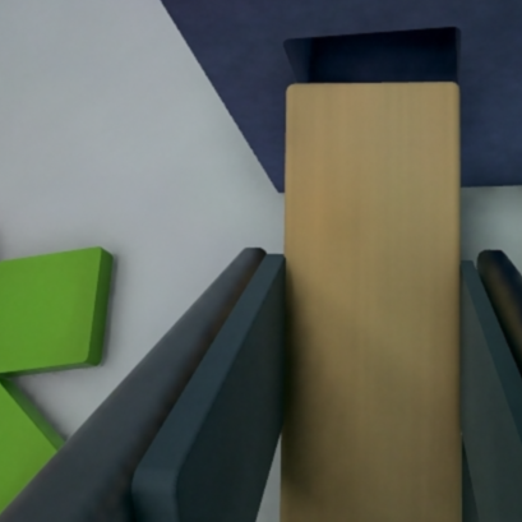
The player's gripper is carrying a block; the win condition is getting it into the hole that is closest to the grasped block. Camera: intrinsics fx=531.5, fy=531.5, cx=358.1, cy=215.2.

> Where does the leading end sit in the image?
[373, 95]
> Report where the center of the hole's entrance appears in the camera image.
[375, 70]
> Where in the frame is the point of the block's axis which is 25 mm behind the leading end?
[372, 258]
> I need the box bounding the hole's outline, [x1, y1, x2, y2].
[280, 25, 461, 106]
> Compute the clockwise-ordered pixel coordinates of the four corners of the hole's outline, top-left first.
[280, 39], [461, 25], [458, 98], [306, 106]
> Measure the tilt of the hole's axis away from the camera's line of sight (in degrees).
50
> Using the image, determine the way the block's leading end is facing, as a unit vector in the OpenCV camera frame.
[0.01, -1.00, 0.06]
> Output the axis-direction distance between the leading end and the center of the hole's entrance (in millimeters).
4.7
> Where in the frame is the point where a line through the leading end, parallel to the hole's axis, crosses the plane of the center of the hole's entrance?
[374, 71]
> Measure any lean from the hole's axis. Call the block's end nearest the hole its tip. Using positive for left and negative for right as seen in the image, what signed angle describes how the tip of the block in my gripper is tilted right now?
2°
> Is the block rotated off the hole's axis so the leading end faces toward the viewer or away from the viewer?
toward
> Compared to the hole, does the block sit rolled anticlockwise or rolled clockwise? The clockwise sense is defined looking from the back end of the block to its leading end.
clockwise
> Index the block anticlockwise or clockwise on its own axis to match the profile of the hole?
anticlockwise
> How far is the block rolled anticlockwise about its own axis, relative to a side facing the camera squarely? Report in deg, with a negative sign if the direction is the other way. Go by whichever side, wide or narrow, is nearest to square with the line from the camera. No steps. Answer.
+2
